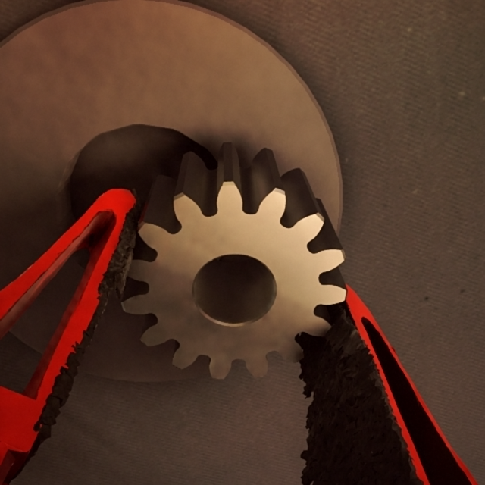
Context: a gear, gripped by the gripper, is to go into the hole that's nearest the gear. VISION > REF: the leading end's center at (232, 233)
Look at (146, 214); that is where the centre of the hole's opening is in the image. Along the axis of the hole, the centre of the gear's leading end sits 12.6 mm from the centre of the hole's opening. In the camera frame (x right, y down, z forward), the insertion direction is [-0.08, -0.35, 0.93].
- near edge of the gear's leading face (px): (240, 141)
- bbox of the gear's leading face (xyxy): [139, 142, 324, 310]
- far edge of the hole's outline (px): (144, 294)
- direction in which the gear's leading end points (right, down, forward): [-0.03, -0.44, 0.90]
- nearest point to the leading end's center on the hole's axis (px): (141, 231)
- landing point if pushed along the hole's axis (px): (229, 216)
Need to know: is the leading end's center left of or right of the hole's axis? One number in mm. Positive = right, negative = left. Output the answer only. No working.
20.3
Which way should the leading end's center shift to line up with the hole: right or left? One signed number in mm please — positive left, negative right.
20.3
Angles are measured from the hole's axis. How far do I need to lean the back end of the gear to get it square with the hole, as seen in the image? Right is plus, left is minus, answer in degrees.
2.0°
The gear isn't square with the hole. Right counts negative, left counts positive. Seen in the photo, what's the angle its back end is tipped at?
2.0°
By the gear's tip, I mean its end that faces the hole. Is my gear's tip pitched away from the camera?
No.
